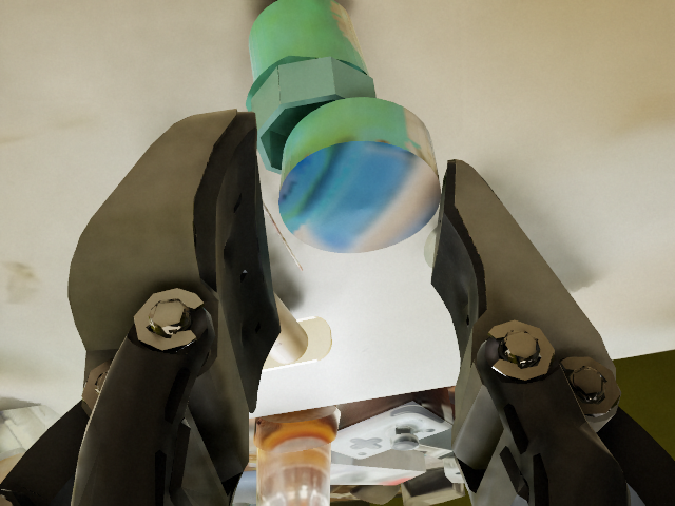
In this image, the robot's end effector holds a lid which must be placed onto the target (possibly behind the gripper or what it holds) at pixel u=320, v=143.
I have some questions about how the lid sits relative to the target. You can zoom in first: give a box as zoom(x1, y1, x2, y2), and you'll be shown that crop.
zoom(160, 0, 490, 330)
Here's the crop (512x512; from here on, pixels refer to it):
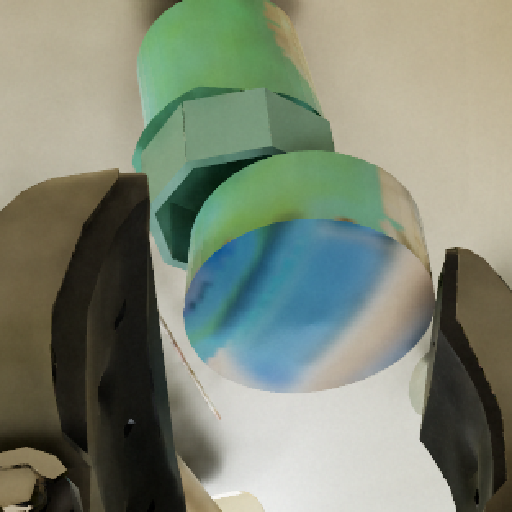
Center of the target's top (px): (247,223)
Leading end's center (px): (304,247)
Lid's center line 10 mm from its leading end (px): (302,300)
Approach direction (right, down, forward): [-0.10, -0.86, 0.50]
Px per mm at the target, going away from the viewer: 4.8
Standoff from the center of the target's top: 5 mm
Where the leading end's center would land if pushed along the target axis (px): (300,221)
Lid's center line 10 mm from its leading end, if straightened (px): (313,308)

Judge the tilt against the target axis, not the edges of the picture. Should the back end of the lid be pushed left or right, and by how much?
Right, 7°

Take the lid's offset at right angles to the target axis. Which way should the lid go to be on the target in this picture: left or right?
left

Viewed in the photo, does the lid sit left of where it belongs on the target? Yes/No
No

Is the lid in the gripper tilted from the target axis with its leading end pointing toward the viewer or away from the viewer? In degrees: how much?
Away, 10°

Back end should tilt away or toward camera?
away
